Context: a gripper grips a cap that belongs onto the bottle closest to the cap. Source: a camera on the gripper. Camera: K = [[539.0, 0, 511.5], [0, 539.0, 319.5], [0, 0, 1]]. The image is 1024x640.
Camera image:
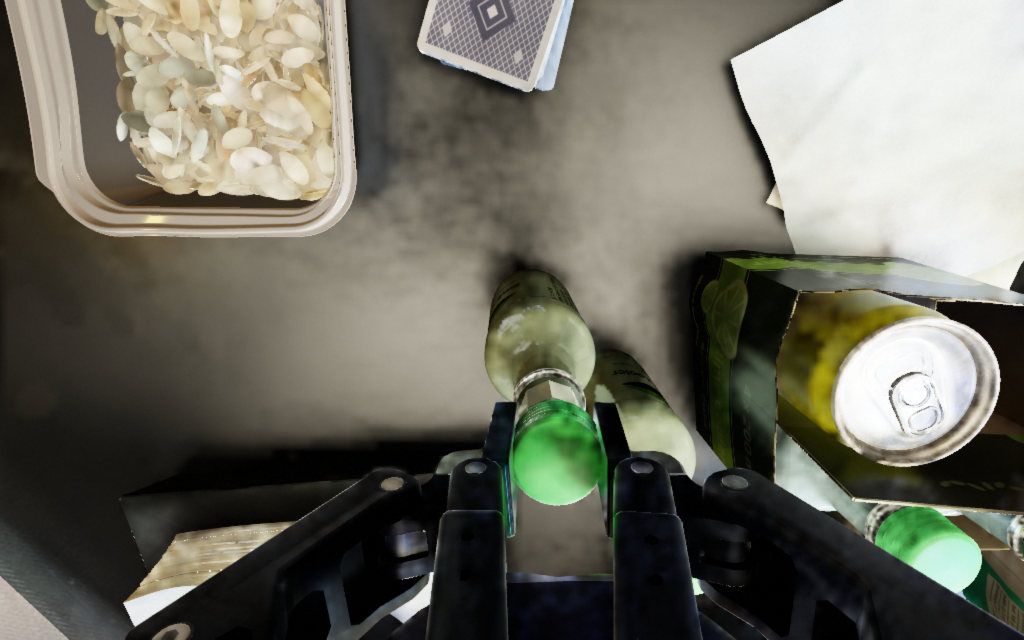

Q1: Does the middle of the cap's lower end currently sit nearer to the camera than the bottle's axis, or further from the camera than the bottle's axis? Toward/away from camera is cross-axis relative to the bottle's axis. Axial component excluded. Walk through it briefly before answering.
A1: Leading end at (555, 440), bottle at (553, 427)
Gap along the axis ≈ 7.1 mm
Pushed straight on, it lands at (553, 429)
Its miss has a component of 1.8 px further from the camera
Scale that way ≈ 2.93 px/mm
Offset = 1.8 / 2.93 = 0.6 mm
=> Further
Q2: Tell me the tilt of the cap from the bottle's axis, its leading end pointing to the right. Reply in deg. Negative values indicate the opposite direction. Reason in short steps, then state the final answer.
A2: Leading end at (555, 440)
10 mm back along its center line: (556, 453)
If it were straight, that would be at (559, 457)
The difference has a component of 2.1 px to the left
At about 3.57 px/mm, that's 2.1 / 3.57 = 0.6 mm
Its back end leans asin(0.6 / 10) = 3° that way, so its leading end points to the right
=> +3
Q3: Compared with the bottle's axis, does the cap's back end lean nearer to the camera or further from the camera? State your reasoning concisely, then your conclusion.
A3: Leading end at (555, 440)
10 mm back along its center line: (556, 453)
If it were straight, that would be at (559, 457)
The difference has a component of 4.5 px nearer to the camera
At about 3.2 px/mm, that's 4.5 / 3.2 = 1.4 mm
Its back end leans asin(1.4 / 10) = 8° that way, so its leading end points further from the camera
=> Nearer
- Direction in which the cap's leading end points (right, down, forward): [0.07, -0.14, 0.99]
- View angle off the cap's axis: 20°
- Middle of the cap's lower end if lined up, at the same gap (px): (555, 438)
